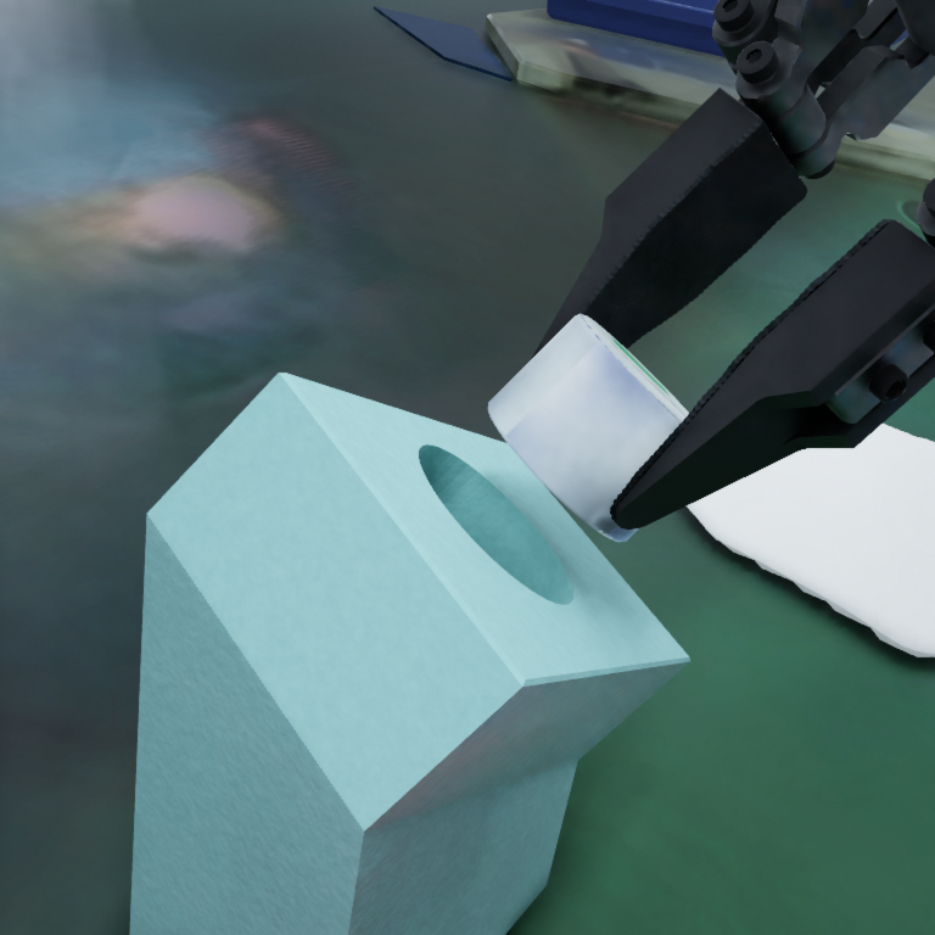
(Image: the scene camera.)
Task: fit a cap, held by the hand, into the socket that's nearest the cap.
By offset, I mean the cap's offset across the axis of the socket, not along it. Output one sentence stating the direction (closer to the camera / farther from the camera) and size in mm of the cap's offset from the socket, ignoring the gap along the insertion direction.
The cap is 8.8 mm farther from the camera.
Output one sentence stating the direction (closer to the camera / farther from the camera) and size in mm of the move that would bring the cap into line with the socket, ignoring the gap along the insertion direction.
Move it 8.8 mm closer to the camera.
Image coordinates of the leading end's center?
(556, 472)
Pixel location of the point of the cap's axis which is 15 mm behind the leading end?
(620, 408)
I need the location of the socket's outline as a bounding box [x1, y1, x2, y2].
[418, 445, 573, 604]
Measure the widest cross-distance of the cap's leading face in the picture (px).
195
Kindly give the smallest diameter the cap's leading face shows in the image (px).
33
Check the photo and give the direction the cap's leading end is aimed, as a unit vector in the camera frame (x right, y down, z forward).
[-0.69, 0.69, 0.22]
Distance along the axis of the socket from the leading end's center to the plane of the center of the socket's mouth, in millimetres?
11.0 mm
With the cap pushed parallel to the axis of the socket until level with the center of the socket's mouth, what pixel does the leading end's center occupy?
(509, 516)
